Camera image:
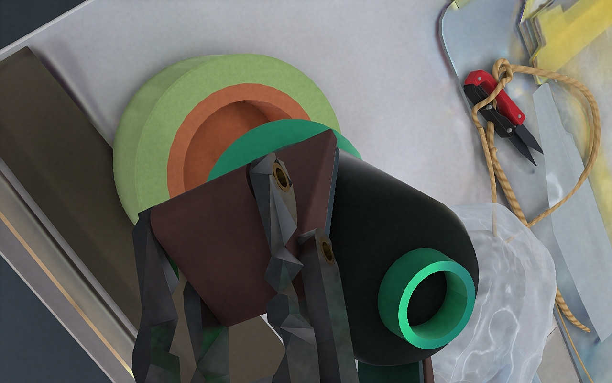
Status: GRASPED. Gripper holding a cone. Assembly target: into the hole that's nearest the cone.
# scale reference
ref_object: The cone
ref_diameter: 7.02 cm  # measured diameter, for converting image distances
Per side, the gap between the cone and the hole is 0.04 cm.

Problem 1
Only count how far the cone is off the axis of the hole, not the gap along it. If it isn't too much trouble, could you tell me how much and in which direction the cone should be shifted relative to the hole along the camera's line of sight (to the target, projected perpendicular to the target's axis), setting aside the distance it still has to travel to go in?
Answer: 18.3 mm away from the camera
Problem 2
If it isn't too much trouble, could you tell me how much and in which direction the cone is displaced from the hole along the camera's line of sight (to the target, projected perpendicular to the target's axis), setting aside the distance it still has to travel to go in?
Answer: 18.3 mm toward the camera
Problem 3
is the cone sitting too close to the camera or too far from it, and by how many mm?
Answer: too close to the camera, 18.3 mm
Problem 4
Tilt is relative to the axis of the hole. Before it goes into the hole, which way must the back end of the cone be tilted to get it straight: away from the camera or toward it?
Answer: The back end must be tilted 6° away from the camera.
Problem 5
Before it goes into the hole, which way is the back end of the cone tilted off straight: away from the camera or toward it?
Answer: The back end is tilted 6° toward the camera.
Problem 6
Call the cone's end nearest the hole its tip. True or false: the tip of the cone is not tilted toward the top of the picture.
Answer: False
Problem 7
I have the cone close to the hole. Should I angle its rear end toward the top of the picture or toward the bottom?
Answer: Top
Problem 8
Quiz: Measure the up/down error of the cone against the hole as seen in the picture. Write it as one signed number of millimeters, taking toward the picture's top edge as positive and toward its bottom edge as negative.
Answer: -10.8 mm
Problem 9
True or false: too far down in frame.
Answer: True
